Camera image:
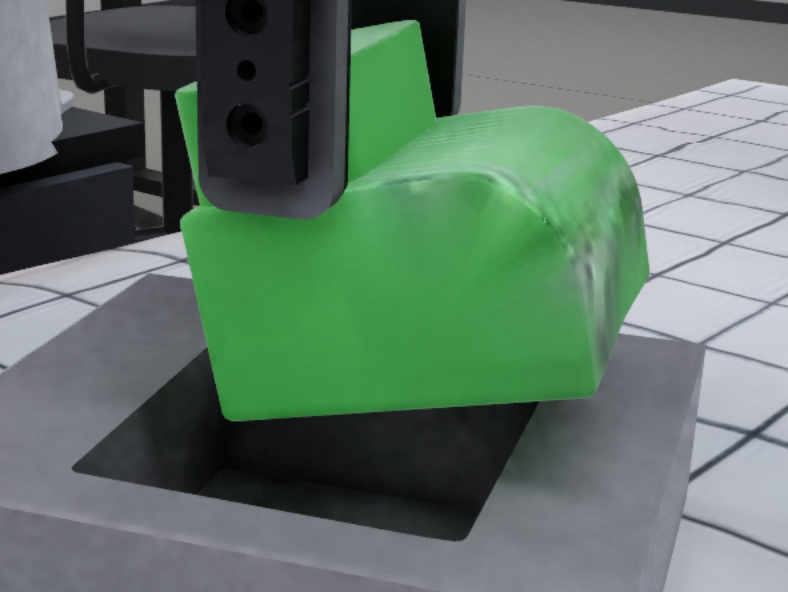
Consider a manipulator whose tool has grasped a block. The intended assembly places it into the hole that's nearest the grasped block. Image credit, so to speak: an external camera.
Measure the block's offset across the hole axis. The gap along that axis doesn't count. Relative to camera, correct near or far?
Near
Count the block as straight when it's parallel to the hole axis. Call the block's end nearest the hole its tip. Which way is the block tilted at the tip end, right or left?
Right
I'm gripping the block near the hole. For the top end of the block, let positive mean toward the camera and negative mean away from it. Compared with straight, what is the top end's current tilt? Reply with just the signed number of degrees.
-4
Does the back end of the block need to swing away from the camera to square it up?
No
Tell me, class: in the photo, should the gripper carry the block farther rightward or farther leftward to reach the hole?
It should carry it farther leftward.
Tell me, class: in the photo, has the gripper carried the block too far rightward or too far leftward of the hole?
It has carried it too far rightward.
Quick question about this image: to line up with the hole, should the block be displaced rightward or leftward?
It should be displaced leftward.
